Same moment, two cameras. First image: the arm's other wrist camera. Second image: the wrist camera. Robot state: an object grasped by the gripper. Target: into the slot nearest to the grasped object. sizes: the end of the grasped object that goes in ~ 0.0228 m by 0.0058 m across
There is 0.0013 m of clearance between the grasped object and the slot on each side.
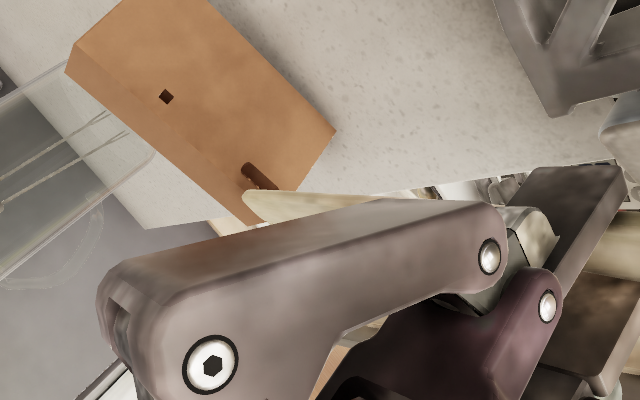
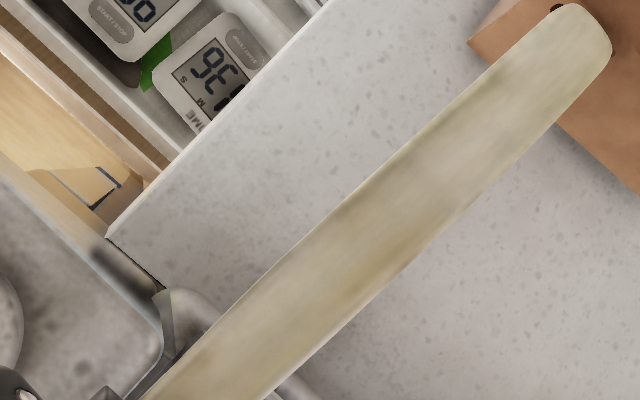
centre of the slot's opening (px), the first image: [260, 180]
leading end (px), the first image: [253, 205]
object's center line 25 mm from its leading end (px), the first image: [277, 208]
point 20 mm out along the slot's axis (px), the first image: [277, 174]
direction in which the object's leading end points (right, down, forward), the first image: [-0.58, -0.04, 0.81]
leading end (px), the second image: [594, 23]
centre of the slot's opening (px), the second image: [582, 31]
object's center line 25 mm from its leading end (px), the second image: [540, 75]
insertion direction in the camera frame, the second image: [0.62, -0.77, 0.12]
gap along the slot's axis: 6.3 mm
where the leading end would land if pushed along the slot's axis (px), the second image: [606, 8]
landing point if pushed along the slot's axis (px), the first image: [248, 207]
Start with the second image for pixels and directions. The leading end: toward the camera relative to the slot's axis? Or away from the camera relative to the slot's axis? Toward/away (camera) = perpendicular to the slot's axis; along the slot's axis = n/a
toward
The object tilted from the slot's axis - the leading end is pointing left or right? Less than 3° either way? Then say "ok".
right
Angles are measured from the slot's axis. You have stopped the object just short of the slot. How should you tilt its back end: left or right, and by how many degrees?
Right, 7.1°
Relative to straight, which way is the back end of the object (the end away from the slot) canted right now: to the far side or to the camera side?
Camera side
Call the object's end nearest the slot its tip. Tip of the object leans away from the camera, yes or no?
Yes
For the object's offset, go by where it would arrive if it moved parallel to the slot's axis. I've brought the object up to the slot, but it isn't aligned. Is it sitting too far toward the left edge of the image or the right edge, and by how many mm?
The right edge, 1.4 mm
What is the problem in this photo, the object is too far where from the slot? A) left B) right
B
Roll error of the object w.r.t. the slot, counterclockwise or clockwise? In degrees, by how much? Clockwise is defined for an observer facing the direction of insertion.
clockwise, 0.5°
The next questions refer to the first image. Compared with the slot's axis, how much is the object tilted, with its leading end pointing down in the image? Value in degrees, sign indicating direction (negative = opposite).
-10.7
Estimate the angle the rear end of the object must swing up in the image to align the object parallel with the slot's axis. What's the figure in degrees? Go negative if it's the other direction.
10.7
